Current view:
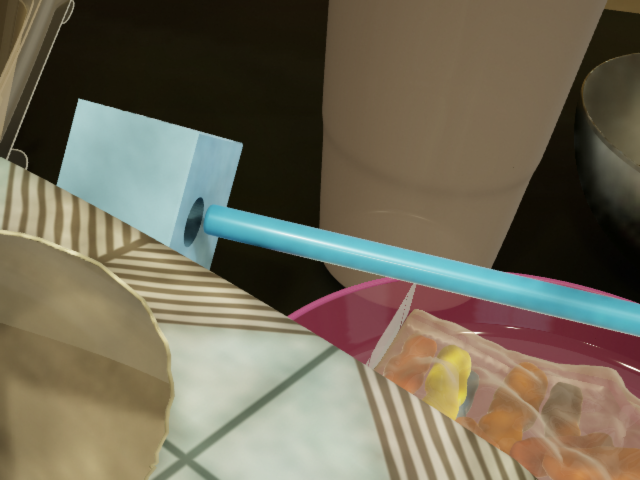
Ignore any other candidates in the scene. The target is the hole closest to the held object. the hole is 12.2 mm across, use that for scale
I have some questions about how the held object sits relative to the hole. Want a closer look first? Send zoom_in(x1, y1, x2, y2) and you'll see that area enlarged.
zoom_in(140, 130, 300, 290)
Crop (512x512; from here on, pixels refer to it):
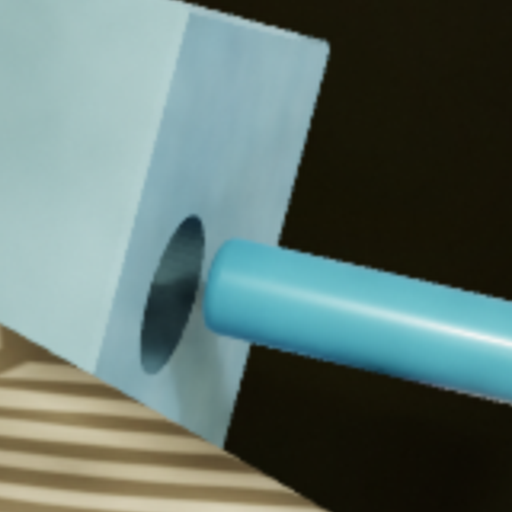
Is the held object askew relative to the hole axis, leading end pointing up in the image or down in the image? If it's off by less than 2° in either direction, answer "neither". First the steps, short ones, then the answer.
Leading end at (212, 282)
20 mm back along its center line: (478, 345)
If it were straight, that would be at (472, 358)
The difference has a component of 14.4 px up in the image
At about 13.92 px/mm, that's 14.4 / 13.92 = 1.0 mm
Its back end leans asin(1.0 / 20) = 3° that way, so its leading end points down in the image
Answer: down
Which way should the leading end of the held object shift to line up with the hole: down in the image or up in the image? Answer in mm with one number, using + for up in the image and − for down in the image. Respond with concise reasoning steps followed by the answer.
Leading end at (212, 282), hole at (172, 295)
Gap along the axis ≈ 2.9 mm
Pushed straight in, it lands at (174, 271)
Its miss has a component of 23.3 px up in the image
Scale that way ≈ 13.72 px/mm
Offset = 23.3 / 13.72 = 1.7 mm
Answer: -1.7
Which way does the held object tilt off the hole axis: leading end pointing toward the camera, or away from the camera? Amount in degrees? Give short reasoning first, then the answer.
If it were straight, the held object would be seen about 75° from end-on
It's seen about 79° from end-on
Its back end leans 79 - 75 = 4° away from the camera, so its leading end points toward the camera
Answer: toward, 4°
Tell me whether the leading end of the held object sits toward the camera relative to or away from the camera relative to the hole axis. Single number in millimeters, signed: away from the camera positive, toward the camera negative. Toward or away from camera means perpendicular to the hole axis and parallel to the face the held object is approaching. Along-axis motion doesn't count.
-1.3
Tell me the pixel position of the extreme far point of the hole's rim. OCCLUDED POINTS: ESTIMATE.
(194, 301)
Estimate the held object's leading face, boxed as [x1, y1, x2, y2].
[197, 234, 226, 330]
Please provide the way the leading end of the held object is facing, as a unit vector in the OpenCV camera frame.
[-0.97, -0.23, 0.08]
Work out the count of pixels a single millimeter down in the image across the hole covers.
13.7
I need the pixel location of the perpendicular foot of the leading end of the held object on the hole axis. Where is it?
(210, 306)
